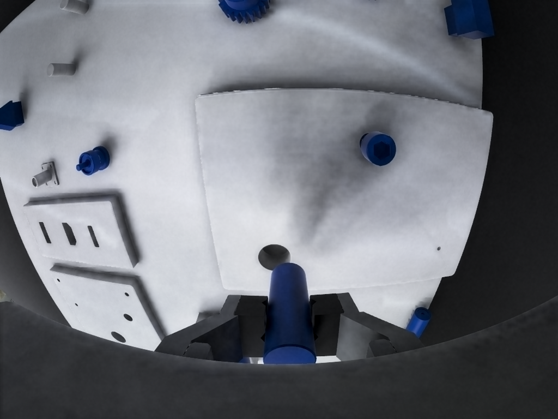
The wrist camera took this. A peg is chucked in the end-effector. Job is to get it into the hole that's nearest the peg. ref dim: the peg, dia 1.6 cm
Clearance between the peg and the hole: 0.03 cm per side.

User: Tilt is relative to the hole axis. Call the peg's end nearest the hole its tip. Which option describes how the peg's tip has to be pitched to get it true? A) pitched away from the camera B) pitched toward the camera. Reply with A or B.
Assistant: B
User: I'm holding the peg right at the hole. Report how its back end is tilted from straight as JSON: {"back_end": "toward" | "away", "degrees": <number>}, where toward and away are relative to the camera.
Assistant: {"back_end": "toward", "degrees": 8}
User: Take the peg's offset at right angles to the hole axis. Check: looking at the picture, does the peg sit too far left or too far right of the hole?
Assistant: Too far right
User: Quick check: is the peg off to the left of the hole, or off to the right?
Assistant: It's off to the right.
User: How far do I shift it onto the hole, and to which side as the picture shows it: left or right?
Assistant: 7.0 mm to the left
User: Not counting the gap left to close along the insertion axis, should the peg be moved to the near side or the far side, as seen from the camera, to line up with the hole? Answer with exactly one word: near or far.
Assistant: far
